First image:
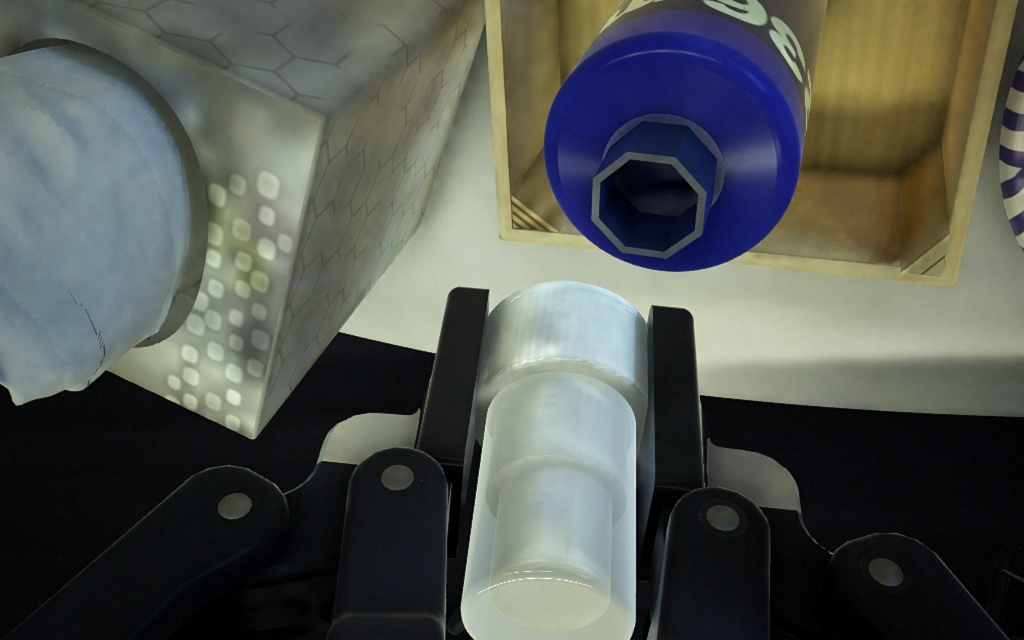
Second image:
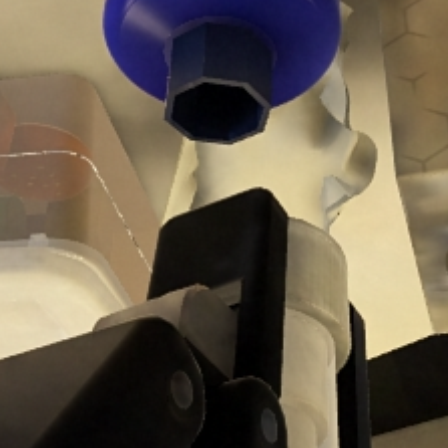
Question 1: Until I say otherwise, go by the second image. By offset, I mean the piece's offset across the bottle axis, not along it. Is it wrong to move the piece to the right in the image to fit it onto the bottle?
Yes
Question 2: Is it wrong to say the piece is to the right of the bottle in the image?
No
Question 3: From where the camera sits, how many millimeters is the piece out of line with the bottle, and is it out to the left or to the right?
10.5 mm, to the right
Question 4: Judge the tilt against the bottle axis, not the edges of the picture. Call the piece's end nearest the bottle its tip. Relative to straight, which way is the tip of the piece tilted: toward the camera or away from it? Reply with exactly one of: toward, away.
away
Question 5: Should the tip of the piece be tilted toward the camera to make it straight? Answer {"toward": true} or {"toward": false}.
{"toward": true}
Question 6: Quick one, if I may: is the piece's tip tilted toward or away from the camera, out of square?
Away
